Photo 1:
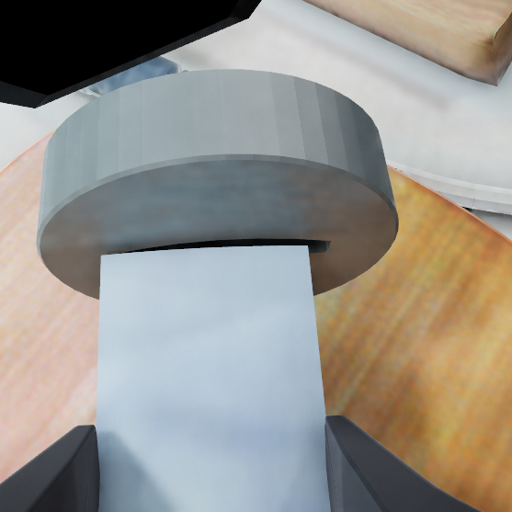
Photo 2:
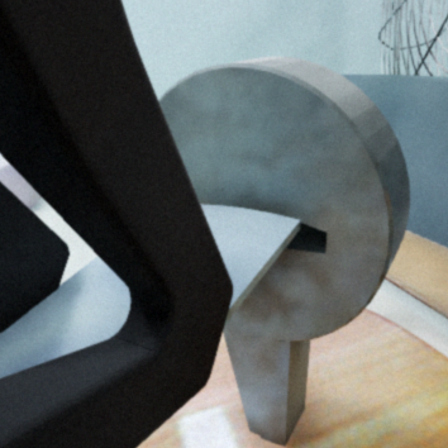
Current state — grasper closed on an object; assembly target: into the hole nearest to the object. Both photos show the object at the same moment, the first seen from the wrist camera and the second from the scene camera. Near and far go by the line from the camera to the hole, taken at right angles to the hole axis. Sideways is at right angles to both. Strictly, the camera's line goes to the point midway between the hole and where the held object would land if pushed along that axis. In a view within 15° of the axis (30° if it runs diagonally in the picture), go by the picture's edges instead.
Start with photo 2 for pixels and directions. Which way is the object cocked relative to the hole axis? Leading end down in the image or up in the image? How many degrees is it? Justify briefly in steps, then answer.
Leading end at [224, 213]
30 mm back along its center line: [128, 304]
If it were straight, that would be at [122, 282]
The difference has a component of 21.1 px down in the image
At about 6.31 px/mm, that's 21.1 / 6.31 = 3.3 mm
Its rear end leans asin(3.3 / 30) = 6° that way, so its leading end points up in the image
Answer: Up, 6°
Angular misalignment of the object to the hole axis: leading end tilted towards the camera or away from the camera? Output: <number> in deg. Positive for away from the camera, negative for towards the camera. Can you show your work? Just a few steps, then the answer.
Leading end at [224, 213]
30 mm back along its center line: [128, 304]
If it were straight, that would be at [122, 282]
The difference has a component of 10.1 px away from the camera
At about 3.38 px/mm, that's 10.1 / 3.38 = 3.0 mm
Its rear end leans asin(3.0 / 30) = 6° that way, so its leading end points towards the camera
Answer: -6
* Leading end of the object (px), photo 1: [204, 250]
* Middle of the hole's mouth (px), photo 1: [218, 249]
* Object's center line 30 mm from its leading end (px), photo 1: [211, 453]
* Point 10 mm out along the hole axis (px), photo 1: [222, 307]
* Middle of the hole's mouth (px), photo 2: [239, 225]
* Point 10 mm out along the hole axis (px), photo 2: [213, 245]
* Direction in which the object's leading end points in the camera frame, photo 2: [0.52, -0.59, 0.61]
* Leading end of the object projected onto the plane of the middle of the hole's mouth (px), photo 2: [228, 210]
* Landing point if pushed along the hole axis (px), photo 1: [203, 242]
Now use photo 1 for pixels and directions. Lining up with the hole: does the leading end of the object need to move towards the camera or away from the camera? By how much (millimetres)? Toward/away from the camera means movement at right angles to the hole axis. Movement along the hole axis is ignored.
Away, 3.3 mm
